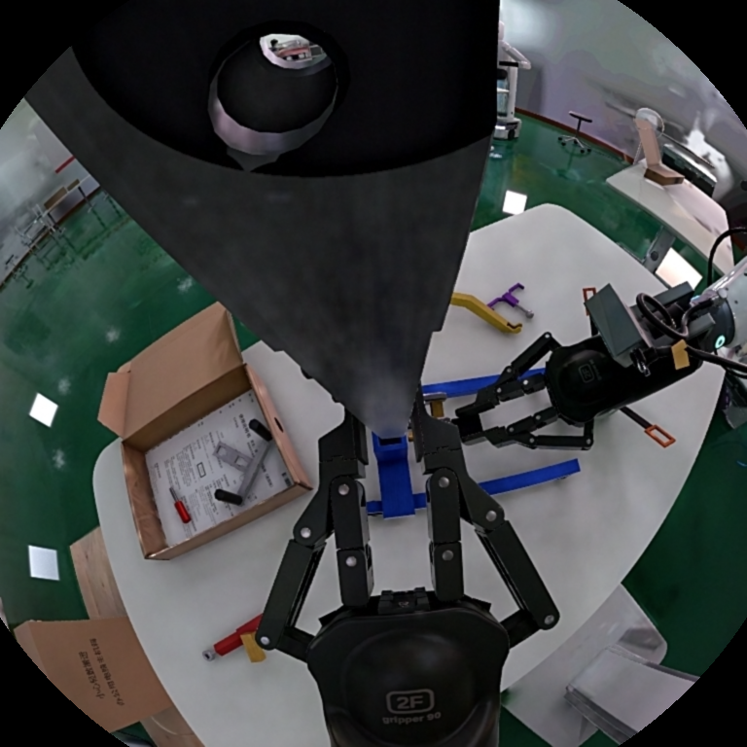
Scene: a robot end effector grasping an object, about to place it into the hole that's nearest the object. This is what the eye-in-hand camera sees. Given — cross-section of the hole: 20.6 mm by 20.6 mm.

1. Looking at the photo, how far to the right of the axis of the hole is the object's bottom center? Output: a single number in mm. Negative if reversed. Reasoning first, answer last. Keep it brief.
Bottom at (391, 426), hole at (388, 434)
Gap along the axis ≈ 35.2 mm
Pushed straight in, it lands at (393, 438)
Its miss has a component of 3.6 px right
Scale that way ≈ 1.06 px/mm
Offset = 3.6 / 1.06 = 3.4 mm
So: +3.4
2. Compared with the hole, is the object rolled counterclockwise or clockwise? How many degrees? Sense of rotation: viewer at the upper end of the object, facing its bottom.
Clockwise, 1 degree
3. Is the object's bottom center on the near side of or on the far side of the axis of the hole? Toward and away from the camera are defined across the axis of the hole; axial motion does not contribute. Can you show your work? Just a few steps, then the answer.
Bottom at (391, 426), hole at (388, 434)
Gap along the axis ≈ 35.2 mm
Pushed straight in, it lands at (393, 438)
Its miss has a component of 5.0 px to the near side
Scale that way ≈ 1.01 px/mm
Offset = 5.0 / 1.01 = 5.0 mm
So: Near side
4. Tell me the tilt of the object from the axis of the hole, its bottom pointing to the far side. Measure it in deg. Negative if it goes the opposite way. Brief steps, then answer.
If it were straight, the object would be seen about 20° from end-on
It's seen about 6° from end-on
Its upper end leans 20 - 6 = 14° to the near side, so its bottom points to the far side
So: +14
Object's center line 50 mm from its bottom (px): (389, 419)
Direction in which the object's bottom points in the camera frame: [0.08, 0.26, 0.96]
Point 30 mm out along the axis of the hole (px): (387, 423)
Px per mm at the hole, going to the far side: 1.0
